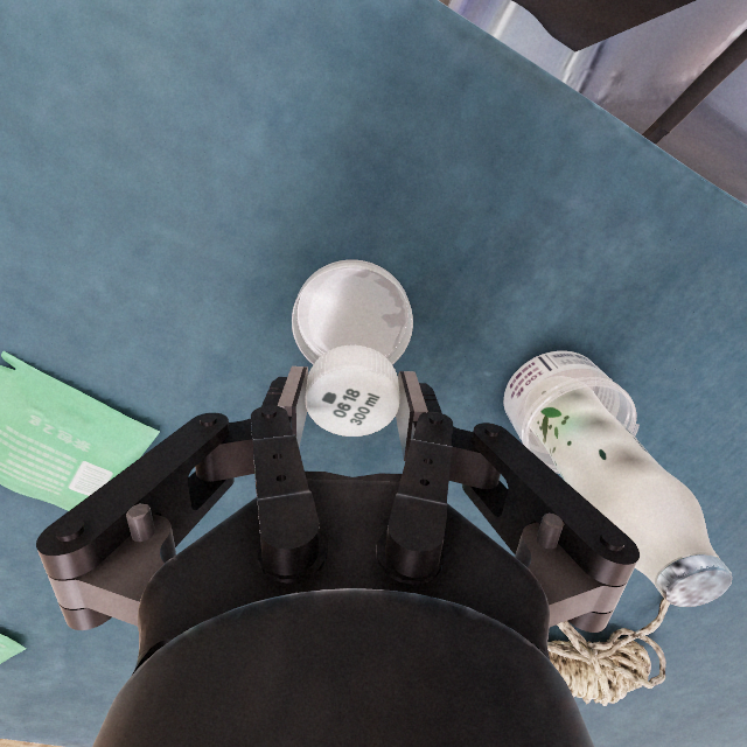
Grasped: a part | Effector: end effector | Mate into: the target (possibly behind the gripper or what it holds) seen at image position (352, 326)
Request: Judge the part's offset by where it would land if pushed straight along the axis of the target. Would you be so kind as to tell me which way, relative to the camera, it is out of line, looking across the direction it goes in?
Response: Away from the camera

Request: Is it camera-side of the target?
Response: No.

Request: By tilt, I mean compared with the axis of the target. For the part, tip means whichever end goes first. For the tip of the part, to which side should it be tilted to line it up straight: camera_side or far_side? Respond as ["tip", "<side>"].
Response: ["tip", "far_side"]
